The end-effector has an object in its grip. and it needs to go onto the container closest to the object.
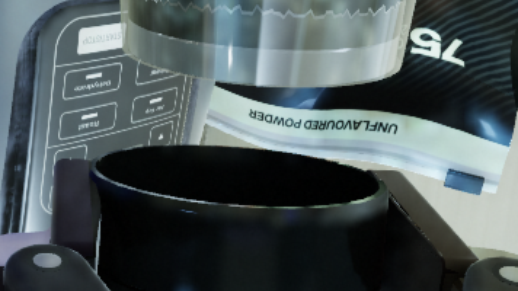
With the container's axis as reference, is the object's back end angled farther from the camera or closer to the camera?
closer

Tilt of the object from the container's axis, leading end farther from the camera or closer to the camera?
farther
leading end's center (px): [233, 171]
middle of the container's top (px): [257, 50]
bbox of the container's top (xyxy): [121, 23, 402, 87]
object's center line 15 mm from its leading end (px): [228, 249]
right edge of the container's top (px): [402, 60]
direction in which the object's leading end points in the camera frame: [0.04, -0.99, -0.12]
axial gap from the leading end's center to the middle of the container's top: 23.1 mm
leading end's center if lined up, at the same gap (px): [247, 171]
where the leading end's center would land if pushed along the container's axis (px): [242, 50]
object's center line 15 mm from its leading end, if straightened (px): [227, 244]
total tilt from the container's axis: 9°
